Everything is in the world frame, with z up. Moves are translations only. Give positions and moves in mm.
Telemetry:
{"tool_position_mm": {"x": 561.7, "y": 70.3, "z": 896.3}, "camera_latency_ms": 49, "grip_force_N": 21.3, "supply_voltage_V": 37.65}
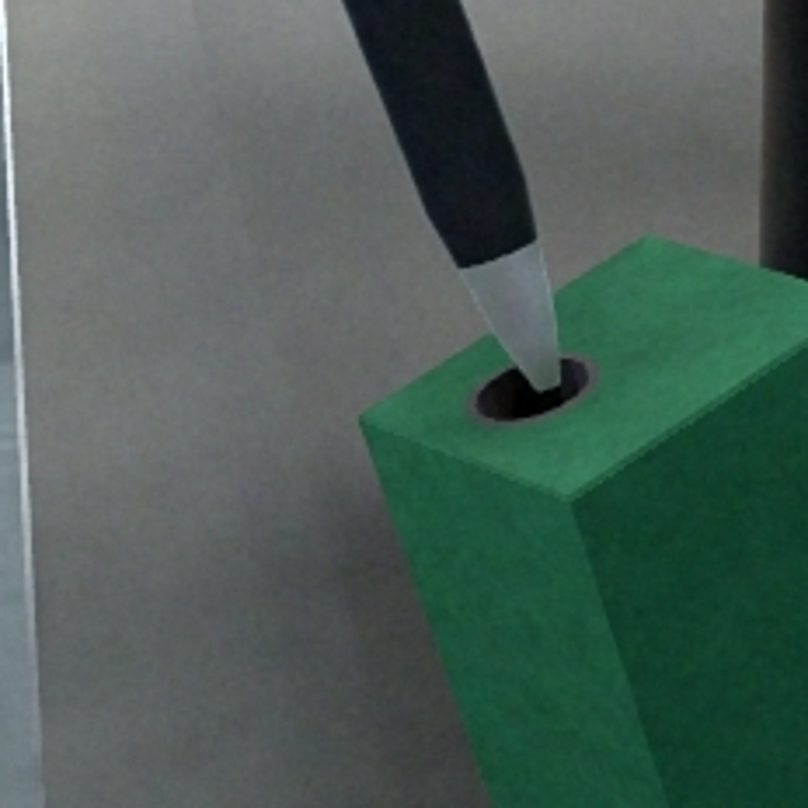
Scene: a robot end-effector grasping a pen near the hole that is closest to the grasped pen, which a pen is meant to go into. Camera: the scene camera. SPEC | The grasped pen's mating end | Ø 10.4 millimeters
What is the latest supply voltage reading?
37.65 V

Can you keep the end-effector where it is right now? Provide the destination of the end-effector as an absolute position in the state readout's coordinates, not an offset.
{"x": 561.7, "y": 70.3, "z": 896.3}
